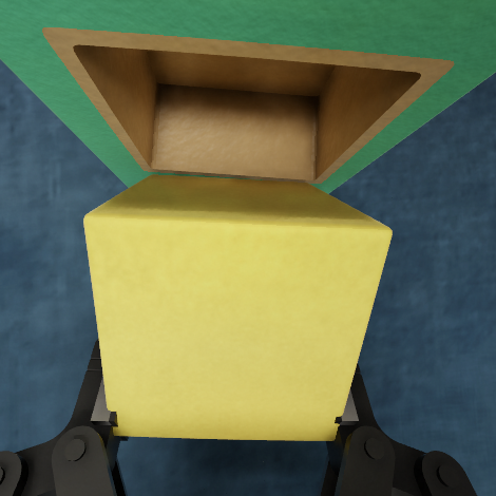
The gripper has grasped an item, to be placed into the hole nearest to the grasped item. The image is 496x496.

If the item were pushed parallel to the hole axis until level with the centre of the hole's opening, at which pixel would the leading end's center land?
(236, 144)
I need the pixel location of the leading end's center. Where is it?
(233, 192)
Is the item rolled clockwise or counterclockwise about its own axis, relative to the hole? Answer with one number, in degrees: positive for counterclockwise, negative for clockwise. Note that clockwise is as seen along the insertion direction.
-1
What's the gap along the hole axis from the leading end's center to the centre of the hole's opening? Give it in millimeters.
16 mm
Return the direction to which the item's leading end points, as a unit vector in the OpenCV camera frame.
[0.06, -0.93, -0.36]
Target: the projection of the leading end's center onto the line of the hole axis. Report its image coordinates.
(235, 188)
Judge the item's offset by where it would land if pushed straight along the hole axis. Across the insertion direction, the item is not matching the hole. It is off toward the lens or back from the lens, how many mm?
Back from the lens, 5 mm.
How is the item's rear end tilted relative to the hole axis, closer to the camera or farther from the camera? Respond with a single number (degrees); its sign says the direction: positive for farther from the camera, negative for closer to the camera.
25
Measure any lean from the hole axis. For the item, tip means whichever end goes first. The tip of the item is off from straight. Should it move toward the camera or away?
away
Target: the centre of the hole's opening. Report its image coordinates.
(238, 137)
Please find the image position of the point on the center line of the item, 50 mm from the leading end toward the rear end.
(225, 323)
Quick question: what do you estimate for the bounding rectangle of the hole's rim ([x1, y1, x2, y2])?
[68, 41, 427, 180]
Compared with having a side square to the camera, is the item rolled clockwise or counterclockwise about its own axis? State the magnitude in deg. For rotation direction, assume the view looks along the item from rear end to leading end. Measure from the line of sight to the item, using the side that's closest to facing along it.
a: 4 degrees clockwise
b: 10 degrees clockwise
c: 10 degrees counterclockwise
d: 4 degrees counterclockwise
a
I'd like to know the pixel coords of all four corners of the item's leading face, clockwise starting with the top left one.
(79, 214), (146, 173), (309, 182), (397, 228)
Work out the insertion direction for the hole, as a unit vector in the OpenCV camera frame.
[0.06, -1.00, 0.06]
